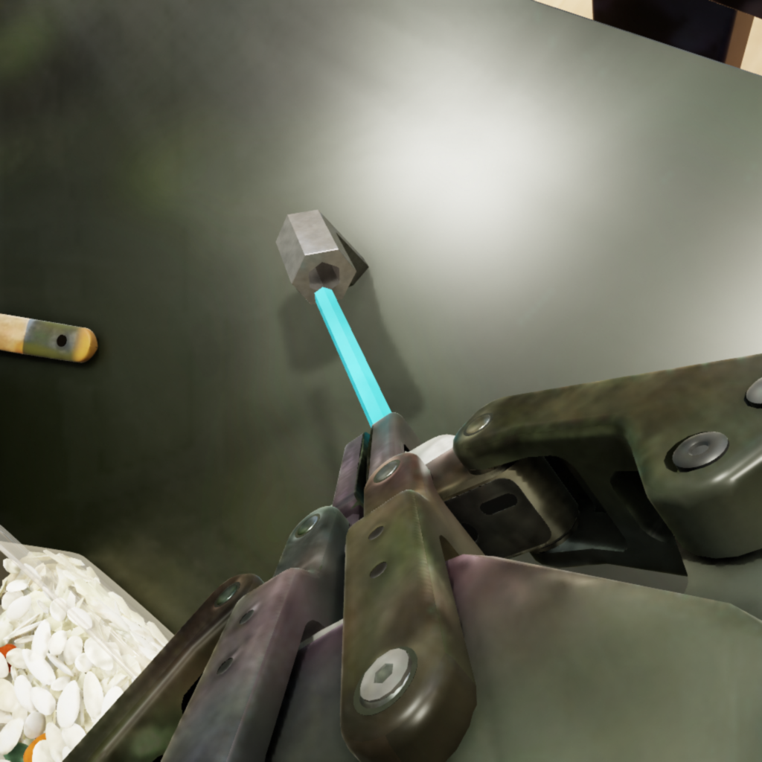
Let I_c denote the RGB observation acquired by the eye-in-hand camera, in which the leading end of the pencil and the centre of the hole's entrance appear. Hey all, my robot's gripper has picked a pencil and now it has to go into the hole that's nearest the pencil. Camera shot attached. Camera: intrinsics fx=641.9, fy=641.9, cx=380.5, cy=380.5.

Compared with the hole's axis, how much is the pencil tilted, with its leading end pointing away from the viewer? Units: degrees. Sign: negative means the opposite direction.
+1

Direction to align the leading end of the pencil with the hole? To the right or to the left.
Right

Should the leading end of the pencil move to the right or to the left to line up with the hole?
Right

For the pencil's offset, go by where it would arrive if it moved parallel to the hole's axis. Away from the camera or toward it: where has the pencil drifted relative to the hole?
Toward it

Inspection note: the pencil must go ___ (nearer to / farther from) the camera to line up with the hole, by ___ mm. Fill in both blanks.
Farther from, 5 mm

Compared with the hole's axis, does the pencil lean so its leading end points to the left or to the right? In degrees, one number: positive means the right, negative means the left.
0

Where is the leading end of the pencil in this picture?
[323, 295]

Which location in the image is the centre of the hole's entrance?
[324, 277]

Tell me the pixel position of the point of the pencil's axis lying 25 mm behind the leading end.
[340, 334]

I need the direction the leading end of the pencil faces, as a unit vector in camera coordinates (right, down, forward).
[-0.28, -0.61, 0.74]

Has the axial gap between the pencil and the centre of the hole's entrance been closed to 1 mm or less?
No

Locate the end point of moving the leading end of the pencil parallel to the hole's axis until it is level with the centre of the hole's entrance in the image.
[313, 271]

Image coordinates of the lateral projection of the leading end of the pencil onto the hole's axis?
[335, 302]
